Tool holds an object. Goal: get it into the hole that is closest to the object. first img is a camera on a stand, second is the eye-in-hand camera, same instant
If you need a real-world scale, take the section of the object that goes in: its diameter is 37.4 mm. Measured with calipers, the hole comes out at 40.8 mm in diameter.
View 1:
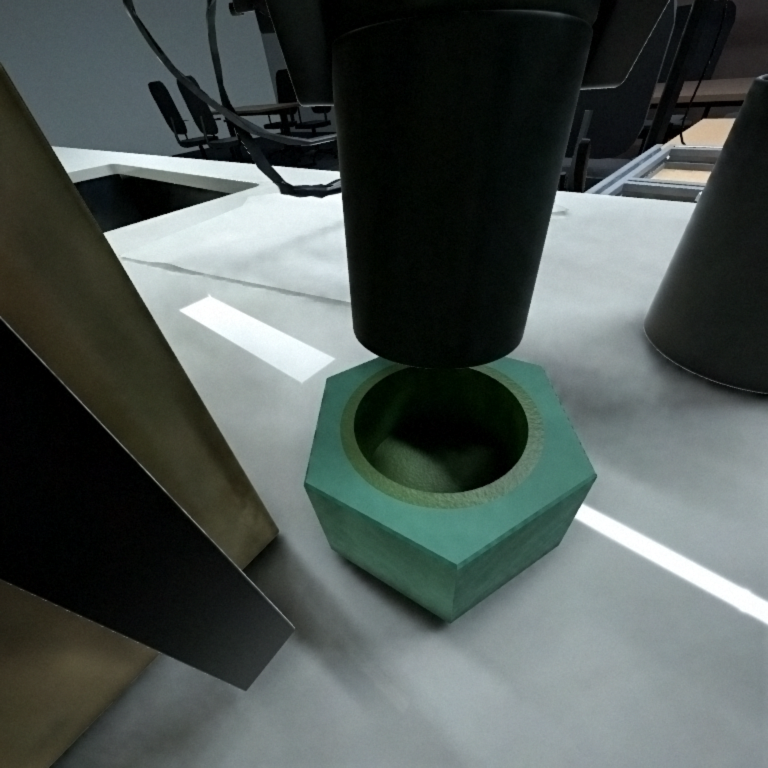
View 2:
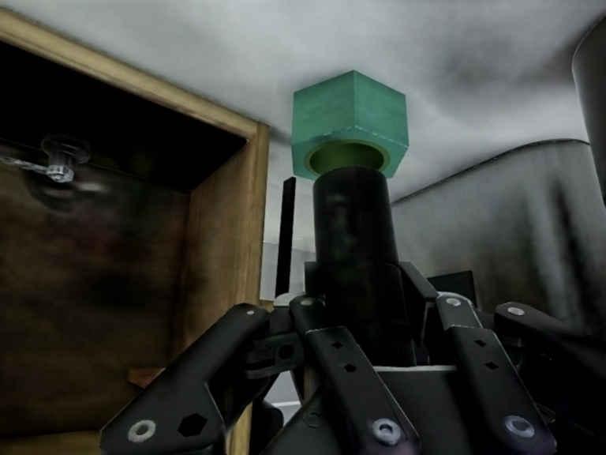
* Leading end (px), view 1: (435, 325)
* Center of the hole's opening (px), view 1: (438, 416)
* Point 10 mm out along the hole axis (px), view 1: (438, 386)
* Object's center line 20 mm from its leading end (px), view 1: (442, 231)
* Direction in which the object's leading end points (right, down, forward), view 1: [0.03, 0.81, 0.58]
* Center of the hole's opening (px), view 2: (346, 162)
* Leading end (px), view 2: (349, 186)
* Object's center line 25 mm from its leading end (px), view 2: (353, 231)
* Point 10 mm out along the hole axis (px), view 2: (346, 179)
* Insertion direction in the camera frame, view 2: [0.03, -0.95, 0.31]
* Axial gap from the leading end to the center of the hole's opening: 19 mm
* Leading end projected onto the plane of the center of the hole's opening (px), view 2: (348, 152)
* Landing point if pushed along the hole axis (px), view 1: (435, 387)
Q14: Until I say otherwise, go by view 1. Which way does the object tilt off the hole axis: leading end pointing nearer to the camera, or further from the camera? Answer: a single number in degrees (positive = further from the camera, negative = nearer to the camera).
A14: -6
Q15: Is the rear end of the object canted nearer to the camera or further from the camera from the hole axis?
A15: Further
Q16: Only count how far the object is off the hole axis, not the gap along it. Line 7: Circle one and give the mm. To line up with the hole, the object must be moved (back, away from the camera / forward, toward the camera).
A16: Forward, toward the camera, 11 mm
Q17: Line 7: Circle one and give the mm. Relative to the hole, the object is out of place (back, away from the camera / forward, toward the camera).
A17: Back, away from the camera, 11 mm
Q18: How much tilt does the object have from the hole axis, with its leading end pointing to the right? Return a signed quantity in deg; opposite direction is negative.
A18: -3
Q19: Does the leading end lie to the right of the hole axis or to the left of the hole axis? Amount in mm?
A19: 1 mm left
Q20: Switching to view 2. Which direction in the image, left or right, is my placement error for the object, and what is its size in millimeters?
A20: Right, 1 mm
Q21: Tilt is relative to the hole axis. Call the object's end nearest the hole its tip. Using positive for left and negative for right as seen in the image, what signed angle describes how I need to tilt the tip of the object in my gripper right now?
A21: -4°
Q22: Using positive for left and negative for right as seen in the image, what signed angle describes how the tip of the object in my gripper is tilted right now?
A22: 4°
